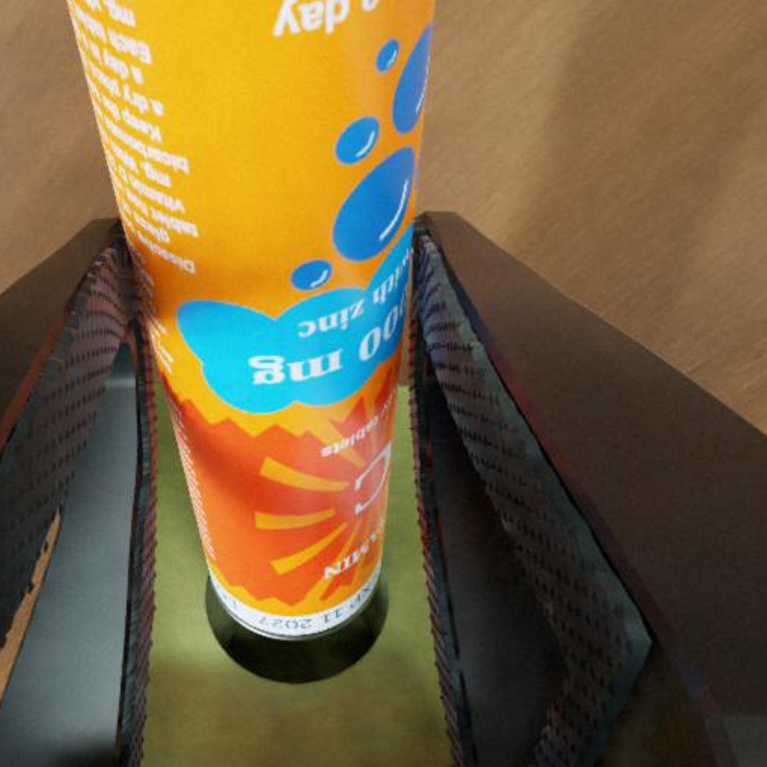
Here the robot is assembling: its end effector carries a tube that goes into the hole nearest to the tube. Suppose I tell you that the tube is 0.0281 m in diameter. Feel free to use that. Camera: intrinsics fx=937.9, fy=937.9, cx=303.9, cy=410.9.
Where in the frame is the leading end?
(295, 557)
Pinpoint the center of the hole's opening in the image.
(297, 592)
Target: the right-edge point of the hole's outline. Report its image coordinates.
(388, 584)
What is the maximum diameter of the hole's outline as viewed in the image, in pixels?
184 px
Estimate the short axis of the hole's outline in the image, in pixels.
172 px
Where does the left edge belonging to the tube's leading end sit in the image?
(208, 565)
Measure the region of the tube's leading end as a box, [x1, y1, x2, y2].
[208, 482, 382, 641]
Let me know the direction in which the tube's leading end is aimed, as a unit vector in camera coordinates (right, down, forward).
[0.03, 0.57, 0.82]
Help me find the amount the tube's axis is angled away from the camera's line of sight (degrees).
26.2°
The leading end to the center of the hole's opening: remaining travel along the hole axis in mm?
0.7 mm
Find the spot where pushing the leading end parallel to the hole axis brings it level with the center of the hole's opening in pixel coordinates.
(295, 559)
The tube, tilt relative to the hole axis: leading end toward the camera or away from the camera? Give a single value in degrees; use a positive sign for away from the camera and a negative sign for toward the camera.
-1.4
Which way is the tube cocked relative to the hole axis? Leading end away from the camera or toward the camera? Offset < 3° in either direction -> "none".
none
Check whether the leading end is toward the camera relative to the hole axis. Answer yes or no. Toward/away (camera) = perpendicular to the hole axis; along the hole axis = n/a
No
